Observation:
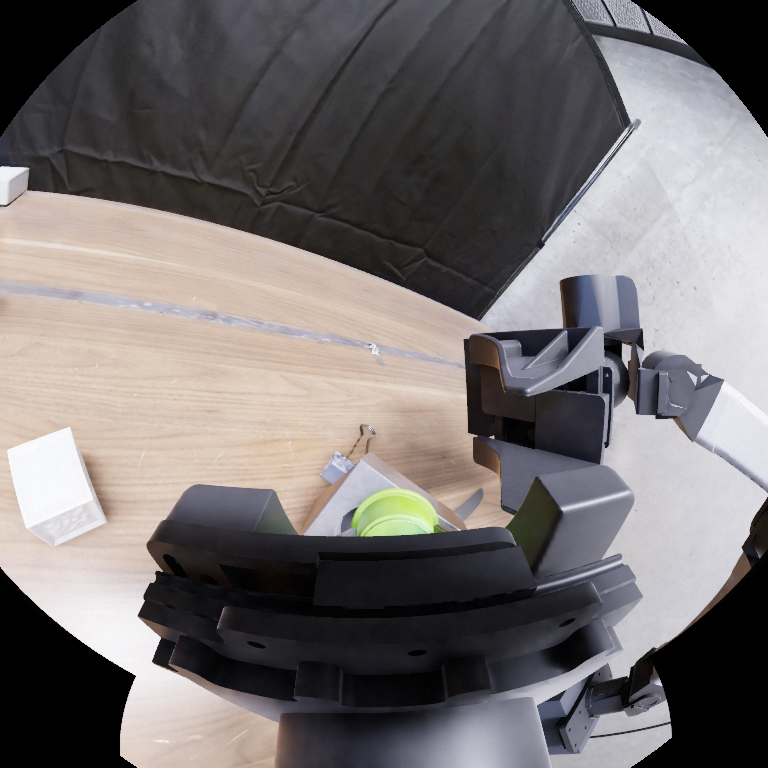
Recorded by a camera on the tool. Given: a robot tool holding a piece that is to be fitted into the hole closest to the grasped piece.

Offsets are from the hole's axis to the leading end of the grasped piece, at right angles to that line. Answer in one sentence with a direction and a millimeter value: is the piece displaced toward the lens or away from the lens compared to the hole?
It is displaced 14.0 mm toward the lens.
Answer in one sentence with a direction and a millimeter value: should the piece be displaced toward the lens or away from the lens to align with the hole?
It should be displaced 14.0 mm away from the lens.
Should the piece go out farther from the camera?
Yes
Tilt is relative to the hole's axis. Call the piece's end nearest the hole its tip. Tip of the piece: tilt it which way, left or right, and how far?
5° to the right
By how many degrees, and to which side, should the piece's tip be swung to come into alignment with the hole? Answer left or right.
5 degrees, right
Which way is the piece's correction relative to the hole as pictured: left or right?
Left
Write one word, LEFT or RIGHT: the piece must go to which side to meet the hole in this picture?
LEFT
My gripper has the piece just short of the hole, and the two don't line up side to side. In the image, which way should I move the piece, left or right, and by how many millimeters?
Left, 8.7 mm
